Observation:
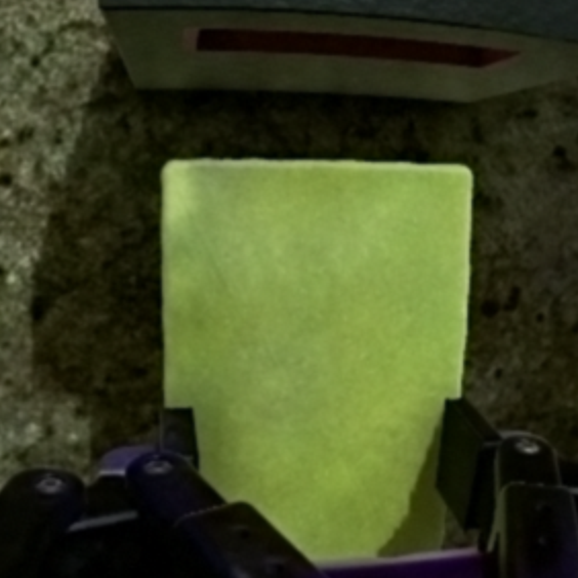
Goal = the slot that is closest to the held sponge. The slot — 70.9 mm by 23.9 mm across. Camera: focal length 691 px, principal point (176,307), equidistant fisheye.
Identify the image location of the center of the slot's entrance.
(357,46)

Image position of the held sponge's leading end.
(315,160)

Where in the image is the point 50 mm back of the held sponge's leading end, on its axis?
(311,378)

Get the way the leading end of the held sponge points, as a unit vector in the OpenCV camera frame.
[-0.01, -0.98, -0.18]

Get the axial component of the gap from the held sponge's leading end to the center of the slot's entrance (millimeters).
25.7 mm

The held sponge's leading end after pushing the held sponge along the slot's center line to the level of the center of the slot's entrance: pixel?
(315,47)

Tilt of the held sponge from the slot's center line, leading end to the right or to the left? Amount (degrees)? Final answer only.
Left, 1 deg

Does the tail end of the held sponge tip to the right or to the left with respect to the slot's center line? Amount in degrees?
Right, 1 deg

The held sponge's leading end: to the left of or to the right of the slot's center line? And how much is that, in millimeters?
Left, 9.4 mm

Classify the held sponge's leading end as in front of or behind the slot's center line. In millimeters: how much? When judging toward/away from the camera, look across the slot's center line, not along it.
Can't tell exactly from this view: probably between 7.0 mm in front and 3.0 mm behind. A closer look or another angle would help.

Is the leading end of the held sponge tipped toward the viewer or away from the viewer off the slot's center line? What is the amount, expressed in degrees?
0 deg

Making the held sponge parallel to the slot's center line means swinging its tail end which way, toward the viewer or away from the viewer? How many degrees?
0 deg

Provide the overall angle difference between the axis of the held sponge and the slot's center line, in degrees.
1 deg
